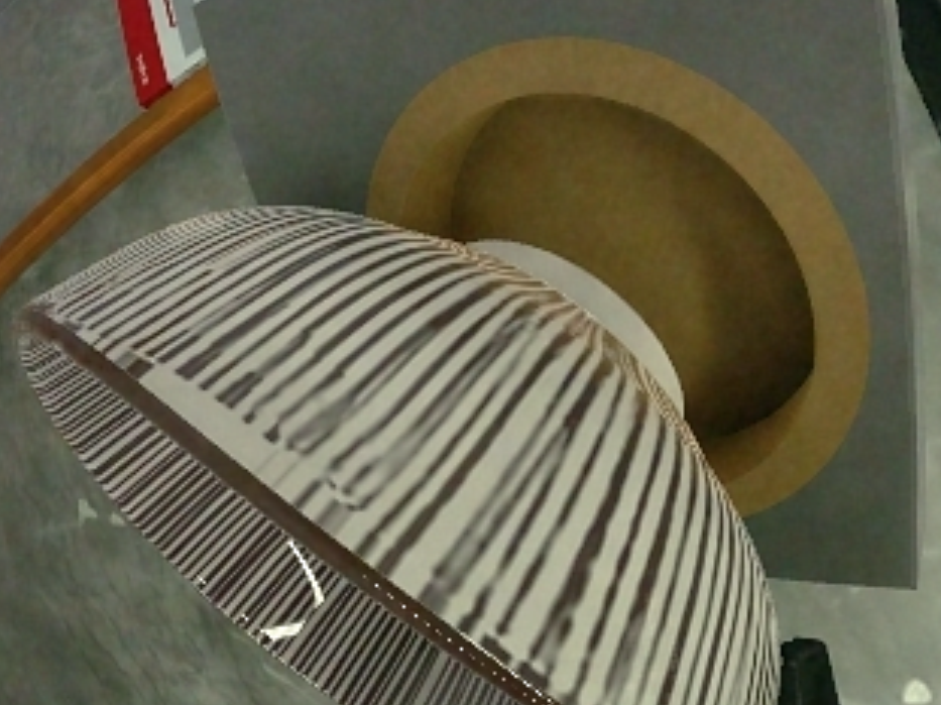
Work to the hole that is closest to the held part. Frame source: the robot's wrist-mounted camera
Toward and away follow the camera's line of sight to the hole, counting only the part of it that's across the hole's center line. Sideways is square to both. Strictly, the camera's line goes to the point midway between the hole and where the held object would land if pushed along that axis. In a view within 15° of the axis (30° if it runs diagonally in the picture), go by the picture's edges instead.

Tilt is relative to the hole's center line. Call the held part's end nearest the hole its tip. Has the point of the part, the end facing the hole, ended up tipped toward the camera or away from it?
Toward the camera
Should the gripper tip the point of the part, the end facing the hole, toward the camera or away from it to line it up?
Away from it
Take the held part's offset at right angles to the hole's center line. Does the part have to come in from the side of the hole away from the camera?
Yes
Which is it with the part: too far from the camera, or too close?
Too far from the camera, 7.6 mm.
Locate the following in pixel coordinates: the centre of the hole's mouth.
(583, 322)
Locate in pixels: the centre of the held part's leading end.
(549, 364)
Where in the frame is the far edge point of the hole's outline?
(491, 431)
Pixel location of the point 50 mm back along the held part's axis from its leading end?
(368, 611)
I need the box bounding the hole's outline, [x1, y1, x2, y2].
[398, 93, 813, 496]
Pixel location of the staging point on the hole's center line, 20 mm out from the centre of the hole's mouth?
(524, 392)
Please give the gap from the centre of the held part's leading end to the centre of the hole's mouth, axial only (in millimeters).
4.9 mm
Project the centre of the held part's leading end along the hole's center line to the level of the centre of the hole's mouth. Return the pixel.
(562, 348)
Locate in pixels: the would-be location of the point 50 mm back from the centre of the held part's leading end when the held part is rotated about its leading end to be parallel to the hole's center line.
(368, 587)
